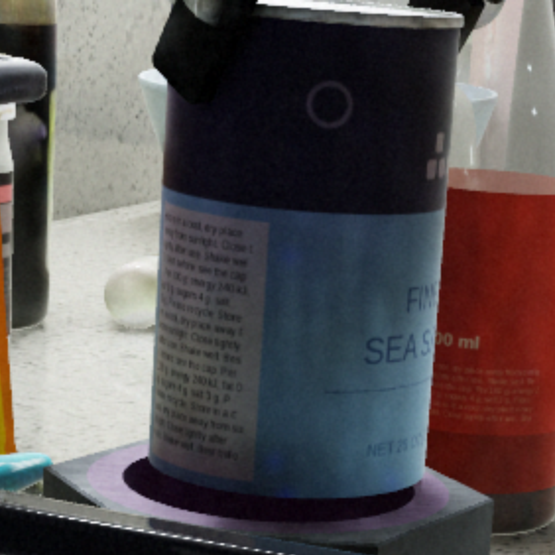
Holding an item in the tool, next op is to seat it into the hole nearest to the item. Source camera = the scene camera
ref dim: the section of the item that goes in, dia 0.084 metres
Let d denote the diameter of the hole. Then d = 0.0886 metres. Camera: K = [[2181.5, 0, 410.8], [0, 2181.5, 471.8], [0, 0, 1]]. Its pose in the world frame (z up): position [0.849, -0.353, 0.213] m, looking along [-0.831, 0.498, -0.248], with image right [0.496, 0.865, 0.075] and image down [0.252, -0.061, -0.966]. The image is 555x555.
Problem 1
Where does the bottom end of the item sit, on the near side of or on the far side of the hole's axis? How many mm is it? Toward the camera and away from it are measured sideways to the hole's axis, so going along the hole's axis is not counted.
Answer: Unclear from this view: somewhere between 4.0 mm to the near side and 6.0 mm to the far side. I'd look again from closer, or from another side.

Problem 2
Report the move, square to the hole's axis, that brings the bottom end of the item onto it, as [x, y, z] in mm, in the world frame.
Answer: [-0.3, -5.4, 0.0]

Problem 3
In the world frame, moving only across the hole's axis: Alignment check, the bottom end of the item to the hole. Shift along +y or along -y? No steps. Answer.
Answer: -y

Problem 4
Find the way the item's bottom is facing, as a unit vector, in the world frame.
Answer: [0.01, 0.00, -1.00]

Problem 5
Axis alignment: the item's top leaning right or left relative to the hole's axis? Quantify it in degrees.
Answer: 0.3° left

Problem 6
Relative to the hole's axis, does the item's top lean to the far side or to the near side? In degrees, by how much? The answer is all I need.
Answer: 0.6° to the far side

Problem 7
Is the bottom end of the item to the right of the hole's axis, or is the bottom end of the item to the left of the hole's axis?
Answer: right

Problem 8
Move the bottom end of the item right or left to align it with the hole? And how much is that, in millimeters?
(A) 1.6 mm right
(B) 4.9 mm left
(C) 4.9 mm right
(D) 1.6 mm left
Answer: B

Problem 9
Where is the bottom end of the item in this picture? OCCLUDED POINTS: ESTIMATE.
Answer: x=286, y=462

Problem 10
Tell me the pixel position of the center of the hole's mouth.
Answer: x=269, y=481

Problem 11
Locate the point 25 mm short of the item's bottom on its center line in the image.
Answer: x=291, y=382

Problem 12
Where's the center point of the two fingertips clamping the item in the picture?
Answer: x=282, y=120

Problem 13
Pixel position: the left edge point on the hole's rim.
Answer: x=122, y=472

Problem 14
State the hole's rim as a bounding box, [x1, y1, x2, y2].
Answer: [122, 446, 414, 522]

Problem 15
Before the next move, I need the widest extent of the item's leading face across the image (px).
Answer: 276

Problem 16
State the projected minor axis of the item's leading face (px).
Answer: 66

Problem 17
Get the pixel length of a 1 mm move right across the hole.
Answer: 3.3

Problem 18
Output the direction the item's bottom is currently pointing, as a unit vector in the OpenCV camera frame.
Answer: [-0.07, 0.97, 0.24]

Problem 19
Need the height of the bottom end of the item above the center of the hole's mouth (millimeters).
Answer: 5.8

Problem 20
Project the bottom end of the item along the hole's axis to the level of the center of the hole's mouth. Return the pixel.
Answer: x=285, y=481

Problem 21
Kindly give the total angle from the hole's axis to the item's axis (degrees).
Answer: 0.6
